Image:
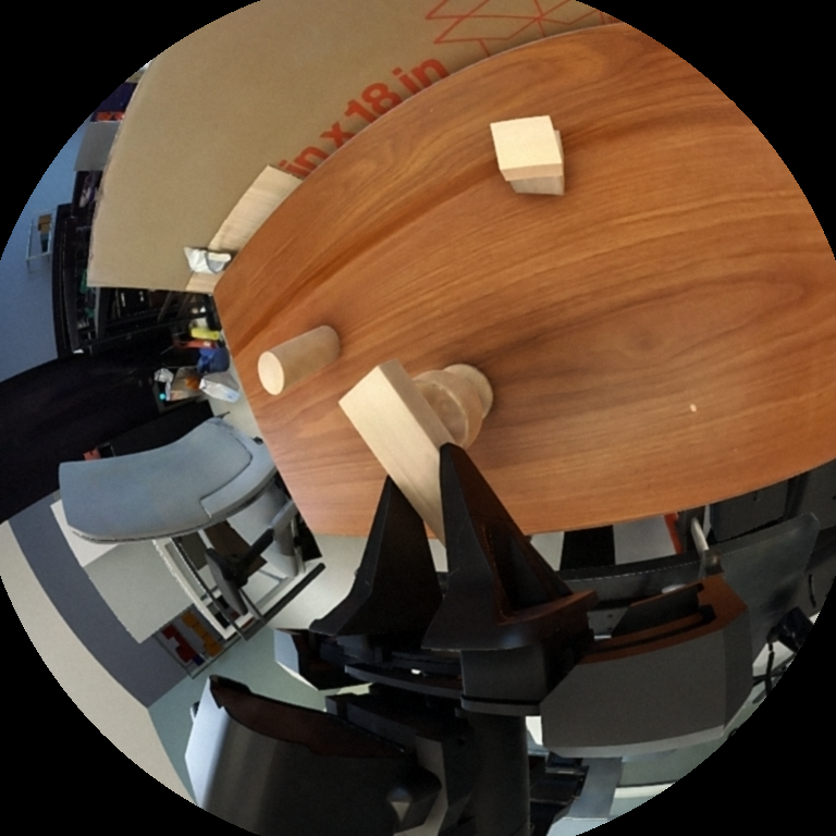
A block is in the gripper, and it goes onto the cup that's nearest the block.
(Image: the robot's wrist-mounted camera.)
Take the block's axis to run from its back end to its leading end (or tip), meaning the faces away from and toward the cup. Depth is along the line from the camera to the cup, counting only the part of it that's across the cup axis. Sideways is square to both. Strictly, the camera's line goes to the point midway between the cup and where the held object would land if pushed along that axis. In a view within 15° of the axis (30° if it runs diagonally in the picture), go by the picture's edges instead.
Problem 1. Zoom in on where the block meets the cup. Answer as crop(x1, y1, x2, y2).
crop(310, 290, 590, 570)
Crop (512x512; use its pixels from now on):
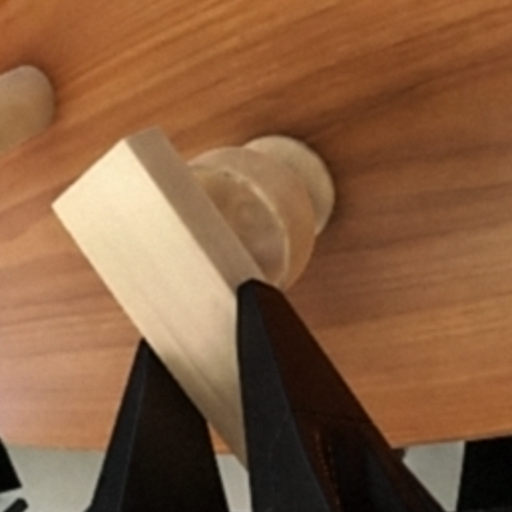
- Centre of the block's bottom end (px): [226, 308]
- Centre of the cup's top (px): [210, 247]
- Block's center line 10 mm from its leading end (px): [208, 328]
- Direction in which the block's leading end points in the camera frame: [0.46, -0.36, 0.81]
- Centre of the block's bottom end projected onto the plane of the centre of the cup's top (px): [255, 277]

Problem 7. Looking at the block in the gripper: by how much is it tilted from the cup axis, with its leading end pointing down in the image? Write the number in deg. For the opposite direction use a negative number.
-1

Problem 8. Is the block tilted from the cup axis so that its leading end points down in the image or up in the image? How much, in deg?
Up, 1°

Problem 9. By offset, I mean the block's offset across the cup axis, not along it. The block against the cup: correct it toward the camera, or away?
away

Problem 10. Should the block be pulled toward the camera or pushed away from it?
pushed
